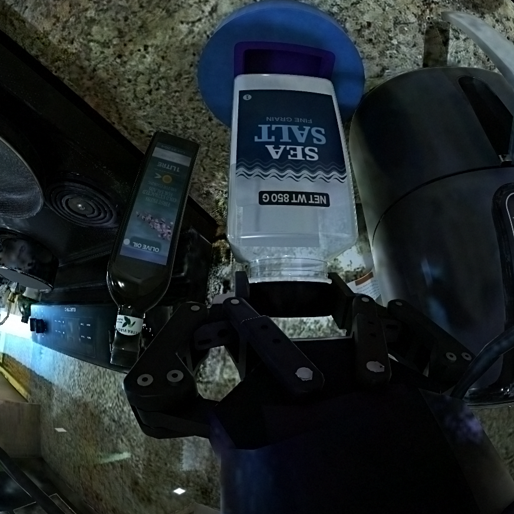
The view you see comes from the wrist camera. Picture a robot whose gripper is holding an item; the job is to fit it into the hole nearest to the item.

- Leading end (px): [280, 104]
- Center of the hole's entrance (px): [281, 84]
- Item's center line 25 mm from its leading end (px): [282, 126]
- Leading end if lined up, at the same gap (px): [281, 109]
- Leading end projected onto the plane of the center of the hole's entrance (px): [280, 80]
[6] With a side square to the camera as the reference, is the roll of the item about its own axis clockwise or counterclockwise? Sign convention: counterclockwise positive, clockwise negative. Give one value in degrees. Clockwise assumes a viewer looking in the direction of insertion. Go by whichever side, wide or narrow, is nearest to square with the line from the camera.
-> -7
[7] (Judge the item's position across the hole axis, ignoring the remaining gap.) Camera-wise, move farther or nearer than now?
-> Farther
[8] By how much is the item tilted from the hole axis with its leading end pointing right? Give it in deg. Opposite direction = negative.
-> -2
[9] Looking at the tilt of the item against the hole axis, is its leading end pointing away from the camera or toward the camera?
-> Toward
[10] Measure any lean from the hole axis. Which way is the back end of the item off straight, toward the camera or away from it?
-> Away from the camera, by 13°.
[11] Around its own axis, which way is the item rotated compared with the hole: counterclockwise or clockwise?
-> Counterclockwise
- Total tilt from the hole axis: 13°
